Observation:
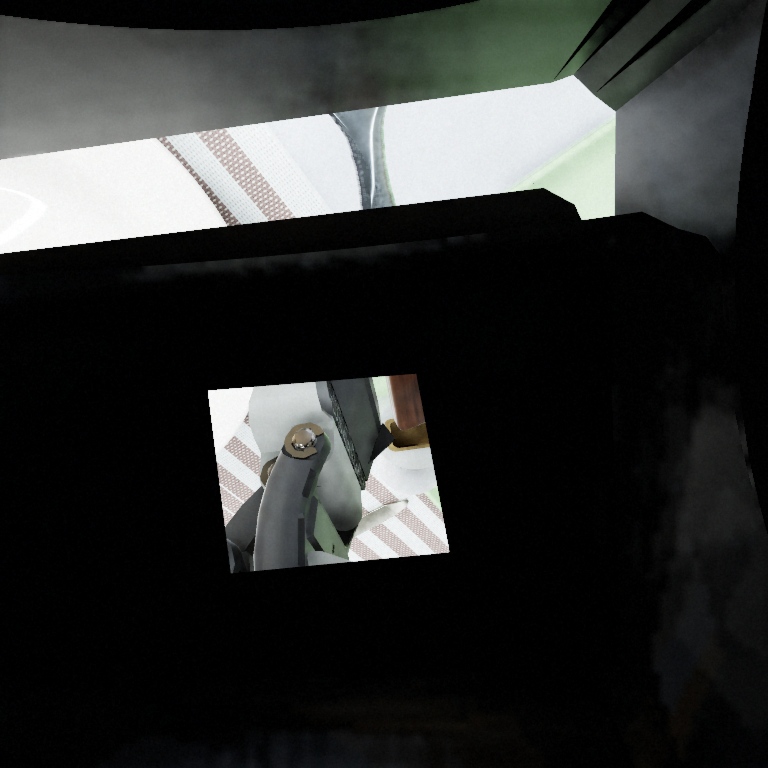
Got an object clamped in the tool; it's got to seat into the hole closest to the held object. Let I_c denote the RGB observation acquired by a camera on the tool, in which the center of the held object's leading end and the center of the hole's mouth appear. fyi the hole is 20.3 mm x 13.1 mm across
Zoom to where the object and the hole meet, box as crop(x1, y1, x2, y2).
crop(350, 360, 470, 480)
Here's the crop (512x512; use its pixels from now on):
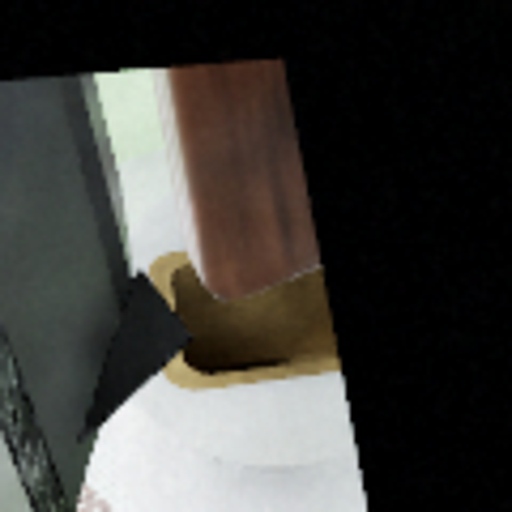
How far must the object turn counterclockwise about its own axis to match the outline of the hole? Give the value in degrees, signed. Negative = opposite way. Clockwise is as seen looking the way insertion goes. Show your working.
Across its leading end, its midline runs from (209,277) to (328,227)
Matched to the hole, that would run from (204,263) to (333,240)
So it's rolled about 14° counterclockwise
=> -14
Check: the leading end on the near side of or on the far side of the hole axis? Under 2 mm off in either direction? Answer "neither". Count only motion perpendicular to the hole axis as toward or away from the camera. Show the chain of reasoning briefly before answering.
Leading end at (269,252), hole at (271,308)
Gap along the axis ≈ 7.5 mm
Pushed straight in, it lands at (267,284)
Its miss has a component of 23.9 px to the far side
Scale that way ≈ 8.59 px/mm
Offset = 23.9 / 8.59 = 2.8 mm
=> far side
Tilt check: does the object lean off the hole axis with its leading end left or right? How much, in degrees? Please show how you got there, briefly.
Leading end at (269,252)
30 mm back along its center line: (244,106)
If it were straight, that would be at (279,104)
The difference has a component of 34.6 px left
At about 11.06 px/mm, that's 34.6 / 11.06 = 3.1 mm
Its rear end leans asin(3.1 / 30) = 6° that way, so its leading end points right
=> right, 6 degrees
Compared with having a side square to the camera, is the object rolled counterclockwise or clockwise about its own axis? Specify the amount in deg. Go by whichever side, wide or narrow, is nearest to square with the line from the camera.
counterclockwise, 15 degrees
